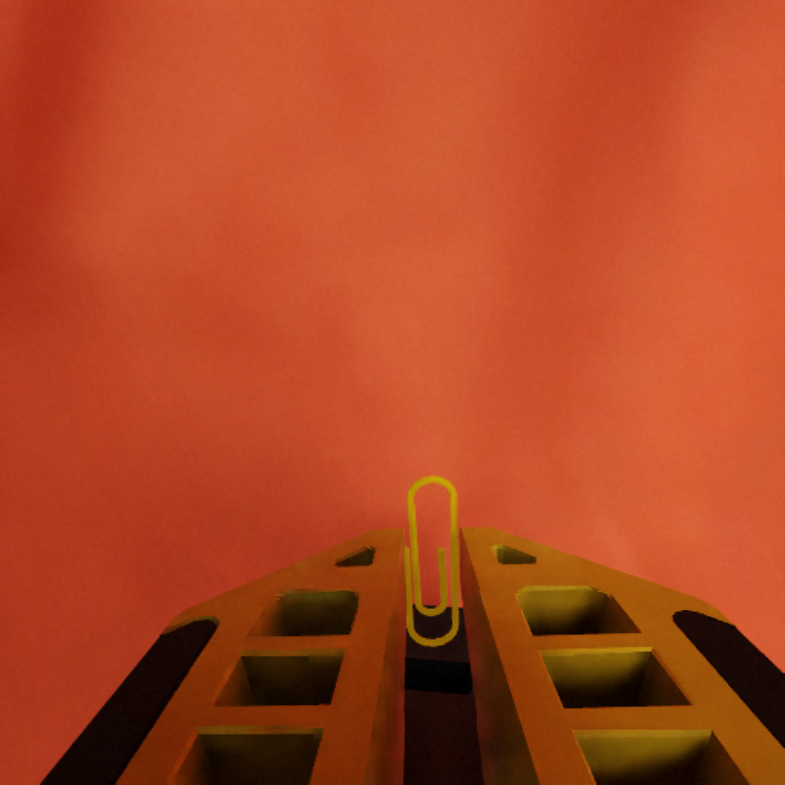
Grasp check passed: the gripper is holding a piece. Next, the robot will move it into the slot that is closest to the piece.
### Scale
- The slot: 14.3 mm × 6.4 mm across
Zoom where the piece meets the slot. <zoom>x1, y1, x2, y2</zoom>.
<zoom>270, 470, 560, 760</zoom>
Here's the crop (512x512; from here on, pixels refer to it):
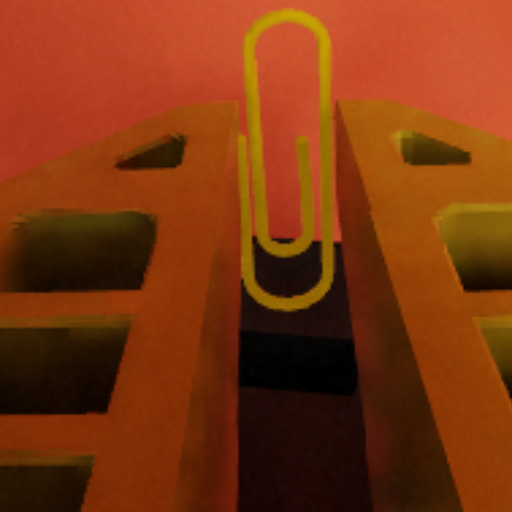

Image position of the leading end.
(289, 308)

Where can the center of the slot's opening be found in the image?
(292, 362)

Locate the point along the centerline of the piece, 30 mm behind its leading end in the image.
(276, 58)

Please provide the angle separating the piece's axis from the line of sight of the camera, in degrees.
42°

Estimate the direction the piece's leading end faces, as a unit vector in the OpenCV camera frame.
[0.07, 0.91, 0.41]

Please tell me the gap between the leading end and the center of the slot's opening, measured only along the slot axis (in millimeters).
12.3 mm

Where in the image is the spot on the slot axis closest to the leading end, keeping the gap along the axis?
(289, 291)

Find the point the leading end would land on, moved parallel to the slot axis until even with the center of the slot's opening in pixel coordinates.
(293, 379)

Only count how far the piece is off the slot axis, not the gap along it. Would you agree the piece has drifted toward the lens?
Yes

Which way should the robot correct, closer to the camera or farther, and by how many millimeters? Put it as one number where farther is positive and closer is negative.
+1.9 mm

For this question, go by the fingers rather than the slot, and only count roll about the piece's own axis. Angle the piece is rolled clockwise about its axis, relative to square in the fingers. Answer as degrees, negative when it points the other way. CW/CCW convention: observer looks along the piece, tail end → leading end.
-2

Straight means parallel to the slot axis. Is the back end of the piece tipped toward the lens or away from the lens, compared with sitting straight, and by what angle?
Away from the lens, 8°

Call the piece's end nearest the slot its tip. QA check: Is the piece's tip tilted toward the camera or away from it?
The tip is tilted 8° toward the camera.

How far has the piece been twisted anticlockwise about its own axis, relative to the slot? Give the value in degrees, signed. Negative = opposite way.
9

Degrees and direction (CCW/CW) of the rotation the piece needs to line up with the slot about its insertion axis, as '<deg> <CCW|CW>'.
9 CW
